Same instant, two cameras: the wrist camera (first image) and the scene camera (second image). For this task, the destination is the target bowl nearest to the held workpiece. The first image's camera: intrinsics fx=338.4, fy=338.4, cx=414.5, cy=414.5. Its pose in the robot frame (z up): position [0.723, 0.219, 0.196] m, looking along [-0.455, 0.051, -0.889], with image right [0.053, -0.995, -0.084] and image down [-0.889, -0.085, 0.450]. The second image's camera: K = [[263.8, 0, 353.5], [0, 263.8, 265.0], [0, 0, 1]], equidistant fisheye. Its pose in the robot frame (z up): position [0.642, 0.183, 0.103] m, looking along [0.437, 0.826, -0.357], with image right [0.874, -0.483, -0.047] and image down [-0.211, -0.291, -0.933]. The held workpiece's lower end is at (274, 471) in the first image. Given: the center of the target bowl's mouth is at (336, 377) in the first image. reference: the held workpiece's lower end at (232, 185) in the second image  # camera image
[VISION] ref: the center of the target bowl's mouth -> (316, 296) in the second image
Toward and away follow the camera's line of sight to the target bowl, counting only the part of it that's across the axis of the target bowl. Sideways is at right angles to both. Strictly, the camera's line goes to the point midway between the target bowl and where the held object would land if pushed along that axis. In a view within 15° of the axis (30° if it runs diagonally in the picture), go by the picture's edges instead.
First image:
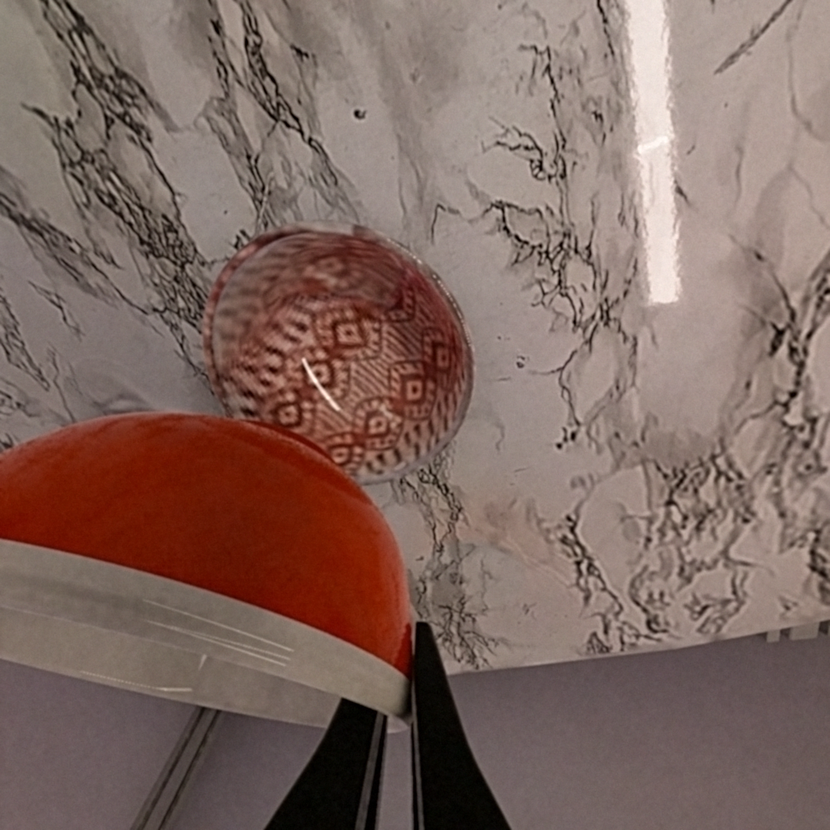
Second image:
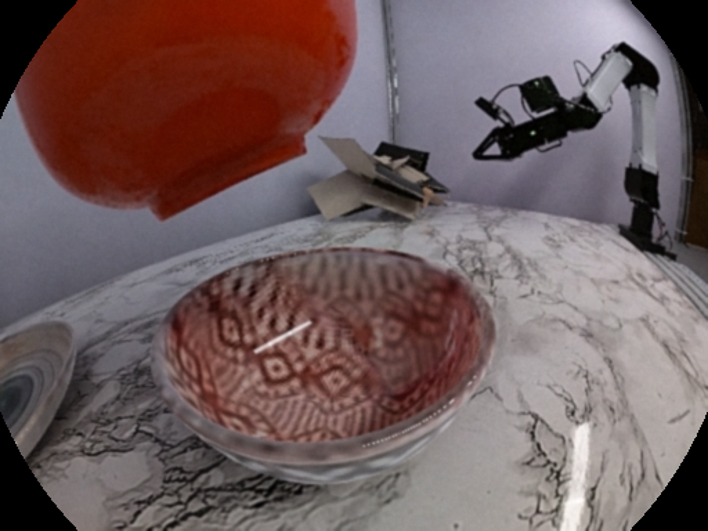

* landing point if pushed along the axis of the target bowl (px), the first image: (314, 419)
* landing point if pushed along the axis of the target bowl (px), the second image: (251, 298)

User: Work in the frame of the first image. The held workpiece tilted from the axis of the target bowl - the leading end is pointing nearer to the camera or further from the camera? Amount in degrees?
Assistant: nearer, 14°

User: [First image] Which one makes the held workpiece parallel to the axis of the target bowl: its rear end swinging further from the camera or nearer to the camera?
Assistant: nearer
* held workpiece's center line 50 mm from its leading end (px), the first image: (189, 629)

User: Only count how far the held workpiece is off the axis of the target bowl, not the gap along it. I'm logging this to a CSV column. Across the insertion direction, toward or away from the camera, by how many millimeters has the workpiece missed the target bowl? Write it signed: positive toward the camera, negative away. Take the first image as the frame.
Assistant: -24.4
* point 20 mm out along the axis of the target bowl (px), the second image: (310, 241)

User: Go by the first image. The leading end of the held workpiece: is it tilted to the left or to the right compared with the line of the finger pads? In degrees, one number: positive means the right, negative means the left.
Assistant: 6
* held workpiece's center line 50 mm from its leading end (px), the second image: (187, 58)

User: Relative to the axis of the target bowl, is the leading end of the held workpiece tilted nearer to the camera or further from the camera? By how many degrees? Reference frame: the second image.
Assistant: further, 1°
